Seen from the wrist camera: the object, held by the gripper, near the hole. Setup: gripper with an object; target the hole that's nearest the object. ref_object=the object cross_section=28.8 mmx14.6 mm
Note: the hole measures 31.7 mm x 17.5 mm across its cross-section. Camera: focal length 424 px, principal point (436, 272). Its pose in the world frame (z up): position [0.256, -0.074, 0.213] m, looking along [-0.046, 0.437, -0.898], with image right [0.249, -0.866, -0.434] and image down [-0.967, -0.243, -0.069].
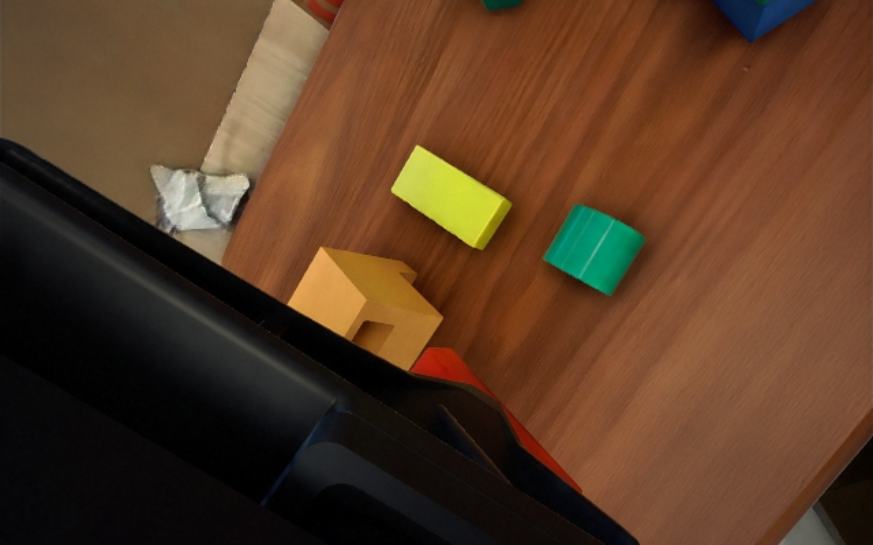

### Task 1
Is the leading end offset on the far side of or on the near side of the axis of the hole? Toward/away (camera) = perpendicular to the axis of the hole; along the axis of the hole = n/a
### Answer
near side
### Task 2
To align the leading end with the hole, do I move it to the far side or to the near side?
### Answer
far side
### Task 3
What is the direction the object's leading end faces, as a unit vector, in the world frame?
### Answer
[0.38, 0.90, -0.19]
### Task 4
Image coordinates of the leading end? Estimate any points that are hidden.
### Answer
(417, 376)
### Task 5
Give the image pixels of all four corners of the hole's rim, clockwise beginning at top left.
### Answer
(364, 319), (395, 325), (357, 384), (324, 383)
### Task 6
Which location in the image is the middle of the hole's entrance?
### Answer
(360, 353)
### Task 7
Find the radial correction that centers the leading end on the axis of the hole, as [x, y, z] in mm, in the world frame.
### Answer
[-13.4, 4.4, -1.6]
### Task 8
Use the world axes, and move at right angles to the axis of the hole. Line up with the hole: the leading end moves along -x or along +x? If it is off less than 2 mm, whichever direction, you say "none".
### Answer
-x
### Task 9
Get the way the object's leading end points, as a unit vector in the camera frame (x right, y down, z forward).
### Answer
[-0.60, -0.58, 0.55]
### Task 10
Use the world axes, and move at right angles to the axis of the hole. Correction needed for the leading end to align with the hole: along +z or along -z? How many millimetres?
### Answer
2 mm -z
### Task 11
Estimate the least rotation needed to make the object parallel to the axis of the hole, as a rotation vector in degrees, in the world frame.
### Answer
[-4, 2, 3]
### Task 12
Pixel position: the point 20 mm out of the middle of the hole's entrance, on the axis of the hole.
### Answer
(385, 387)
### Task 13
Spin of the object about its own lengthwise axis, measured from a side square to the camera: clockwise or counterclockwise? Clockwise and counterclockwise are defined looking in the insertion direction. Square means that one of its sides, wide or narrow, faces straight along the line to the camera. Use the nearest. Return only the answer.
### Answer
counterclockwise
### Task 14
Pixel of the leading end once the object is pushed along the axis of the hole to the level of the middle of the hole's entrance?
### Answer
(375, 325)
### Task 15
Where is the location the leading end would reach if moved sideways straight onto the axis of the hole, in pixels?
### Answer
(400, 406)
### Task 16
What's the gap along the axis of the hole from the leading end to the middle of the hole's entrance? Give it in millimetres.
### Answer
30 mm
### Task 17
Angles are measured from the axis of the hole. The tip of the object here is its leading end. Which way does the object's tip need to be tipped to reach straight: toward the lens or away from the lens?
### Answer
Away from the lens, by 6°.
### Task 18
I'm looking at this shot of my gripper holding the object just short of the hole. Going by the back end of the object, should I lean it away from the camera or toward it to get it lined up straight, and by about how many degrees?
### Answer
Toward the camera, 6°
